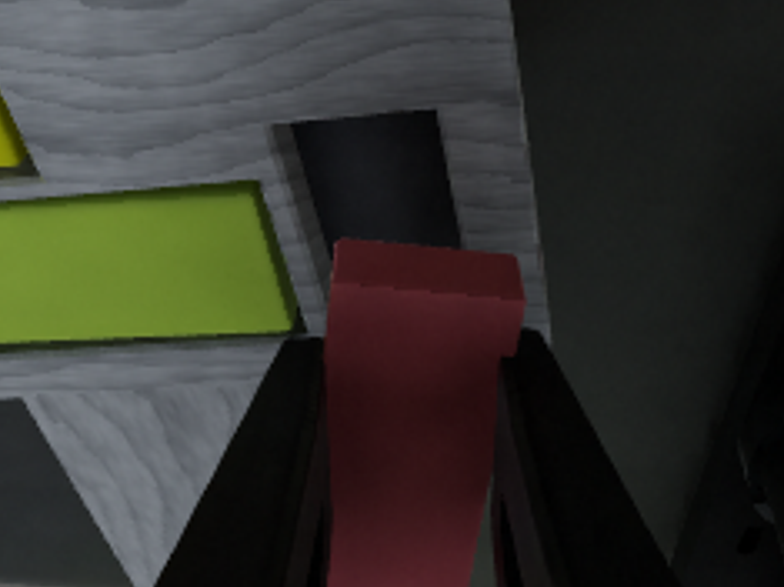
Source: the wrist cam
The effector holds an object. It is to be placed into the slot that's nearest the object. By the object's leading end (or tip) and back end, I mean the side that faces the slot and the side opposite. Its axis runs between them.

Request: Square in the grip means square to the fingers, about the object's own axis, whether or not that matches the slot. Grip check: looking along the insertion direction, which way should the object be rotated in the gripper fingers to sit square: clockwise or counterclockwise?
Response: Counterclockwise
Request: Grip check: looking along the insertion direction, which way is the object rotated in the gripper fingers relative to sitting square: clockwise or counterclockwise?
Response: Clockwise
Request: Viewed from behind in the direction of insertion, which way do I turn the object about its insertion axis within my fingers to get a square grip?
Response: Anticlockwise
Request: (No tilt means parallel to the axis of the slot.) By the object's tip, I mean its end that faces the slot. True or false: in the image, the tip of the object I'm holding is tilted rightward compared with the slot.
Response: False
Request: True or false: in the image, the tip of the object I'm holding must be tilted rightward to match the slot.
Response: True
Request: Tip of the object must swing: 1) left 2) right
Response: 2
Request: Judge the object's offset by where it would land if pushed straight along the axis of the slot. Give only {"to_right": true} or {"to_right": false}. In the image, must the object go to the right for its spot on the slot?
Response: {"to_right": false}
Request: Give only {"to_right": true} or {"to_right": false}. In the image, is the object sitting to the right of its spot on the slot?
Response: {"to_right": true}
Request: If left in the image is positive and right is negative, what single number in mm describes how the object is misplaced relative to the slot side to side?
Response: -4 mm
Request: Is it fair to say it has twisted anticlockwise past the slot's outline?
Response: No
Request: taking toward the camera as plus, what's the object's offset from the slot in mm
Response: +3 mm
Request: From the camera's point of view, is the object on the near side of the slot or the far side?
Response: The near side.
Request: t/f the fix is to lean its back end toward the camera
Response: false
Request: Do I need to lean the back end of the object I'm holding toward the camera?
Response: No.
